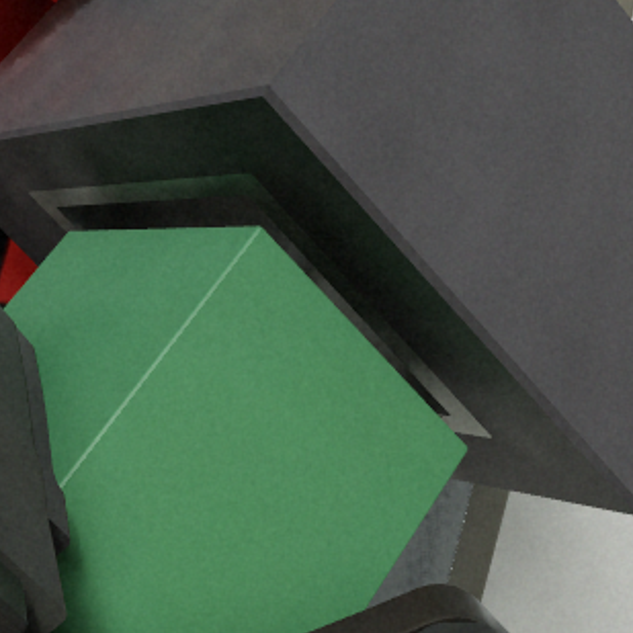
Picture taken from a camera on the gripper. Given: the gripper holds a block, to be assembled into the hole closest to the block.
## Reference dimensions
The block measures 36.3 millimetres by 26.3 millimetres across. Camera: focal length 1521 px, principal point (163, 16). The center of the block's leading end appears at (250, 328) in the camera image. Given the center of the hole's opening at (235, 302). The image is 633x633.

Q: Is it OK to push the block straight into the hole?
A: No. Move the block 2.5 mm left and 6.2 mm away from the camera. Then slide it straight in.

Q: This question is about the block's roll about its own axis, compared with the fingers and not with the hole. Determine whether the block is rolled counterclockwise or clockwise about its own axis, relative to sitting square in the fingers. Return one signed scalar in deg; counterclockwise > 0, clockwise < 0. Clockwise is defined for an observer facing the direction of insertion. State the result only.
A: 2
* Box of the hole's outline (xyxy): [55, 194, 451, 416]
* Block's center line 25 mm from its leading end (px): (75, 563)
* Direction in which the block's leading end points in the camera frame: [0.60, -0.68, 0.42]
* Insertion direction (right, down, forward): [0.59, -0.68, 0.43]
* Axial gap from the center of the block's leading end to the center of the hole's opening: 3.2 mm
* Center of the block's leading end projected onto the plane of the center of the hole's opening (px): (271, 300)
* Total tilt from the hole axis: 1 deg
